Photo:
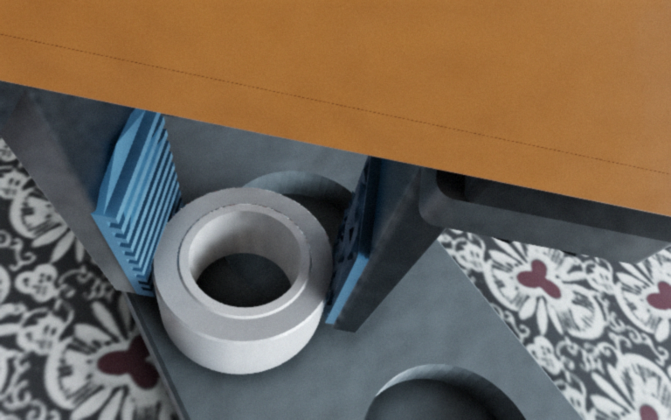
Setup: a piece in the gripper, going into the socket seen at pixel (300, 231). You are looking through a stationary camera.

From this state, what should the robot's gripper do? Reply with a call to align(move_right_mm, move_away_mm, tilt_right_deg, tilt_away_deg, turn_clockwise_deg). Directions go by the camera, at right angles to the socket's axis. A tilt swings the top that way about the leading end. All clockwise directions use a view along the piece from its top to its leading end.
align(11.4, 22.0, 1, 0, 0)
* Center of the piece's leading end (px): (243, 295)
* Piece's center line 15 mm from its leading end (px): (245, 265)
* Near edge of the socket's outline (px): (289, 303)
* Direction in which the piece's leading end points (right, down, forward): [-0.17, 0.58, 0.79]
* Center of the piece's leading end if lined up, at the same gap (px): (300, 230)
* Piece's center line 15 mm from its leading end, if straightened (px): (246, 265)
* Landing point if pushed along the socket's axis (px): (243, 296)
